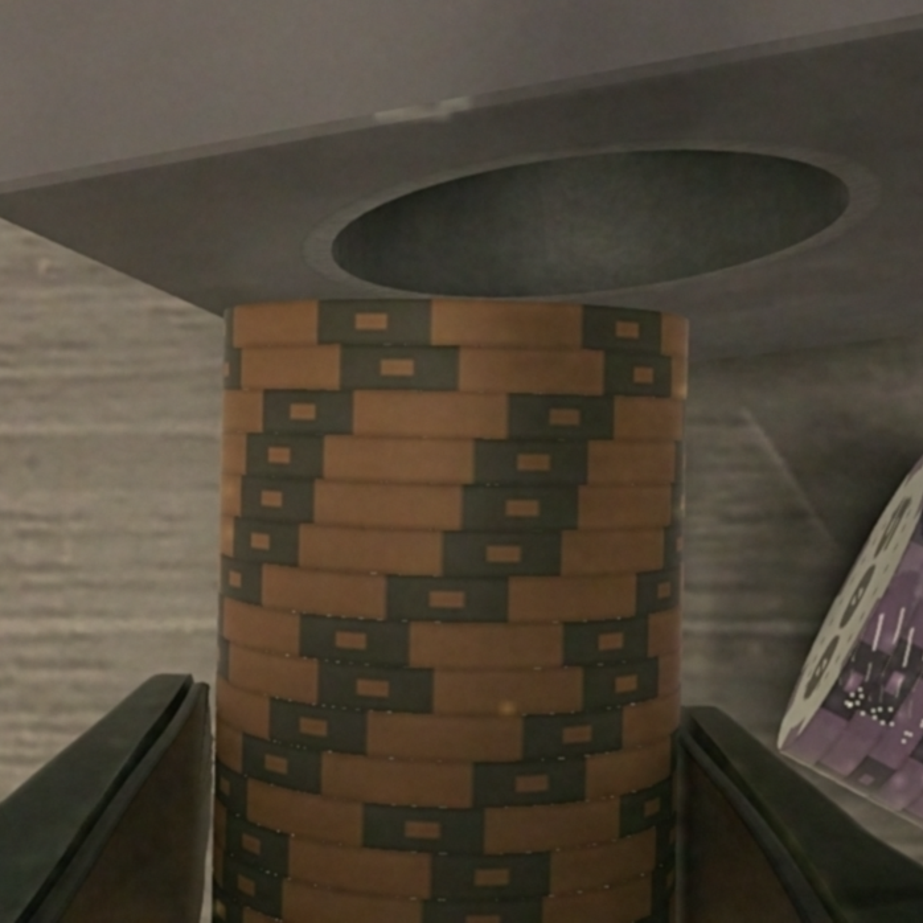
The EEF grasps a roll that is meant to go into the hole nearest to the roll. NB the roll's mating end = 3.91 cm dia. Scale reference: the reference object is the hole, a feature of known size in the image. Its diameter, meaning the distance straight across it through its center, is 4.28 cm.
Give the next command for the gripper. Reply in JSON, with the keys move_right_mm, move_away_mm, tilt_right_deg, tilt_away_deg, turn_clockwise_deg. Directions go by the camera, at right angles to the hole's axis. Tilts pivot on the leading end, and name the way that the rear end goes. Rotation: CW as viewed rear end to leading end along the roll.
{"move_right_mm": 11.6, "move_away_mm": -1.7, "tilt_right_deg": 6, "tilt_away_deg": -8, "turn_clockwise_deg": 0}
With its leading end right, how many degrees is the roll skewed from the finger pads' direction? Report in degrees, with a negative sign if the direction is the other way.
1.0
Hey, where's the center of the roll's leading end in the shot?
[455, 317]
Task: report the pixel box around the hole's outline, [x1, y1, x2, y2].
[332, 149, 849, 297]
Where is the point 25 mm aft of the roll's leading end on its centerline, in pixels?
[448, 610]
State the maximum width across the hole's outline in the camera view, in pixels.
521
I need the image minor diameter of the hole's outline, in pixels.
137
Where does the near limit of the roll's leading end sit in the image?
[436, 298]
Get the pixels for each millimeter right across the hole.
12.0
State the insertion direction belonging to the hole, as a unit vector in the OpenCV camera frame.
[-0.07, -0.99, 0.15]
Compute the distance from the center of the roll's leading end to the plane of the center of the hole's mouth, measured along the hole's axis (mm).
5.5
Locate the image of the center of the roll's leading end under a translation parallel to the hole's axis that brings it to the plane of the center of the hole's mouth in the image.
[450, 254]
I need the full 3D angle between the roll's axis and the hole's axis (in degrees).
10.3
